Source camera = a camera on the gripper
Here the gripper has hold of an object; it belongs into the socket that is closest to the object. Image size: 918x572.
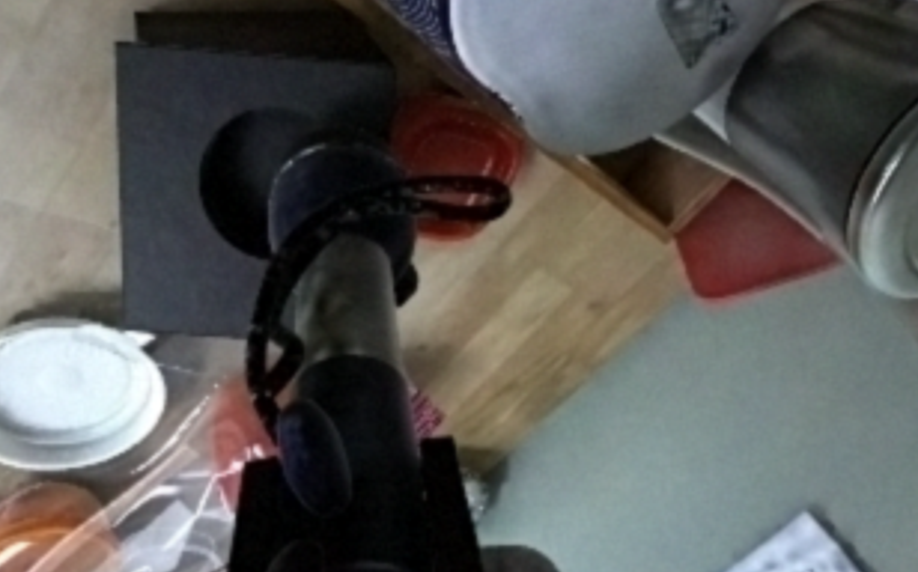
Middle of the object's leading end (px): [341, 188]
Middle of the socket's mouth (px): [275, 186]
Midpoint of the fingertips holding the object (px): [352, 488]
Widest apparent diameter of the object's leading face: 135 px
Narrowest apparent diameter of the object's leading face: 121 px
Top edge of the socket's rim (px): [272, 106]
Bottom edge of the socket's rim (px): [278, 261]
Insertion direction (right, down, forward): [-0.01, -0.34, 0.94]
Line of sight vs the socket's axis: 11.4°
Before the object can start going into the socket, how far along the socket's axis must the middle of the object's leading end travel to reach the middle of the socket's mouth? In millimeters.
Can't tell exactly when looking along the axis: probably 2 to 28 mm. A look from the side would settle it.
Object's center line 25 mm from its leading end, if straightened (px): [338, 203]
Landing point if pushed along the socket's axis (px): [341, 184]
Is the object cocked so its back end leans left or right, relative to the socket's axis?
Right
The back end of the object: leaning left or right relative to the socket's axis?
Right
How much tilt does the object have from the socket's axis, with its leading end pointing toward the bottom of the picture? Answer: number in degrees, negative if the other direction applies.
-18.9
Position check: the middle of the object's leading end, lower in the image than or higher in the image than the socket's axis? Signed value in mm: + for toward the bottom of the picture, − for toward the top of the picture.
-1
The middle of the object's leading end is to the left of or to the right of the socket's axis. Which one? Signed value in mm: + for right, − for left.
21
